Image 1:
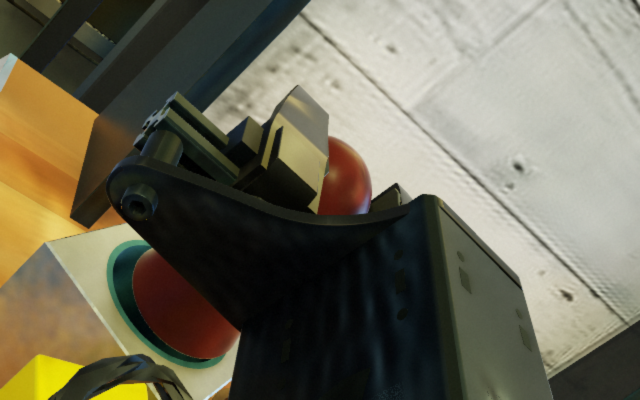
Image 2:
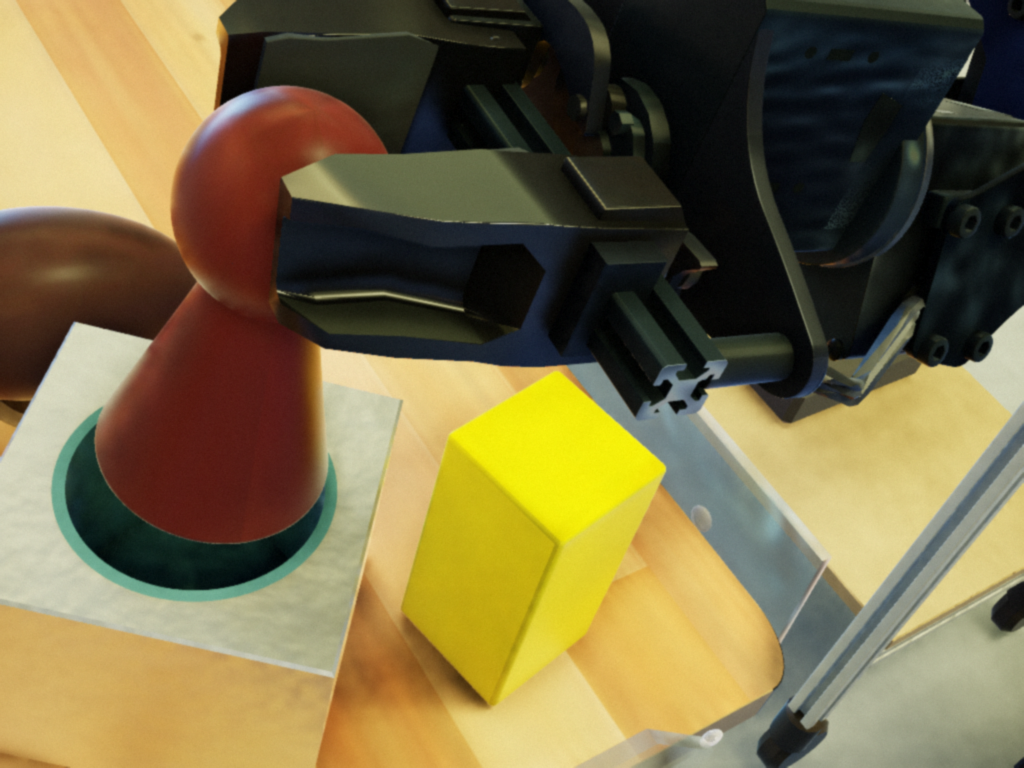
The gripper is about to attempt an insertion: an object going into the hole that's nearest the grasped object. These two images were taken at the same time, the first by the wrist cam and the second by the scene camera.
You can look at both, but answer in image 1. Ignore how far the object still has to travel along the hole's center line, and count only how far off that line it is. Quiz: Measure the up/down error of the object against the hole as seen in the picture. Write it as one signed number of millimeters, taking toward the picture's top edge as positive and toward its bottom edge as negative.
-3 mm
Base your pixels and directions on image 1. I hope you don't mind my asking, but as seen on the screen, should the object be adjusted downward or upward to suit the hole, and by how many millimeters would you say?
Upward, 3 mm
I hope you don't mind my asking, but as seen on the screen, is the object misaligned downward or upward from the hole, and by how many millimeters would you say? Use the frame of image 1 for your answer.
Downward, 3 mm
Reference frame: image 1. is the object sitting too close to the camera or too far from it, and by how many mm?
too close to the camera, 2 mm
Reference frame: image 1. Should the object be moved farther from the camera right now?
Yes
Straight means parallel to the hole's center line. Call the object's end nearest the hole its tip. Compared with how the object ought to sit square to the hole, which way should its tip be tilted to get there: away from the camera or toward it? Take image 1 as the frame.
Toward it
